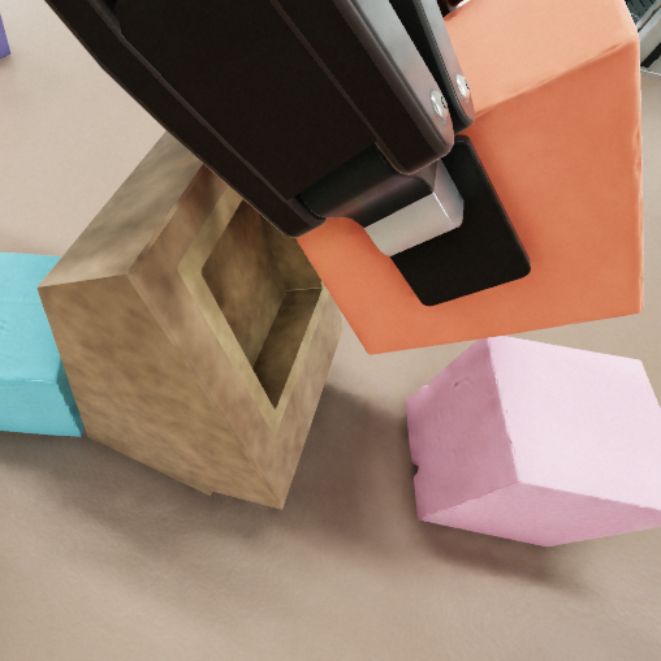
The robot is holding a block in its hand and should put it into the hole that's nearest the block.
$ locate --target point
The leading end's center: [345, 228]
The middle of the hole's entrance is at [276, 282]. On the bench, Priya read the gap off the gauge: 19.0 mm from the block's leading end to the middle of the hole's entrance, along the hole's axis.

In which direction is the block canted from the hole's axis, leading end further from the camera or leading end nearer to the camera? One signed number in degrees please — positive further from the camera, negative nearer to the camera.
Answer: 4
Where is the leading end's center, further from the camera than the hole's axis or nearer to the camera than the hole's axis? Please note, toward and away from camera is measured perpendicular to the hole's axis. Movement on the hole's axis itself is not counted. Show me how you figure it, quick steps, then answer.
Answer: Leading end at [345, 228], hole at [276, 282]
Gap along the axis ≈ 19.0 mm
Pushed straight in, it lands at [288, 237]
Its miss has a component of 14.2 px further from the camera
Scale that way ≈ 1.2 px/mm
Offset = 14.2 / 1.2 = 11.8 mm
Final answer: Further
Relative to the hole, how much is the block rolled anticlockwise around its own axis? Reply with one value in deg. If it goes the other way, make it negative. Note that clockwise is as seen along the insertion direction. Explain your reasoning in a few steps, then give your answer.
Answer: Across its leading end, its midline runs from [302, 142] to [378, 295]
Matched to the hole, that would run from [303, 142] to [378, 296]
So it's rolled about 1° anticlockwise
Final answer: 1
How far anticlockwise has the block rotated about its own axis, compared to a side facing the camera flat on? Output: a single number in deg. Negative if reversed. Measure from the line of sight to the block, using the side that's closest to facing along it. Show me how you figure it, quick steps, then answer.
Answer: Across its leading end, its midline runs from [302, 142] to [378, 295]
Square to the camera, that would run from [319, 129] to [368, 317]
So it's rolled about 30° anticlockwise
Final answer: 30
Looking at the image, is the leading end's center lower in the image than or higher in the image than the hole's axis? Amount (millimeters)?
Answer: 14.1 mm higher
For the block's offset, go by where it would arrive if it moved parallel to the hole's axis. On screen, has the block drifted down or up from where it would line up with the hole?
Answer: Up
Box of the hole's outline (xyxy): [200, 136, 322, 414]
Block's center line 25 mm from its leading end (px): [434, 193]
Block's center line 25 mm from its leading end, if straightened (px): [437, 212]
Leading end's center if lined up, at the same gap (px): [334, 276]
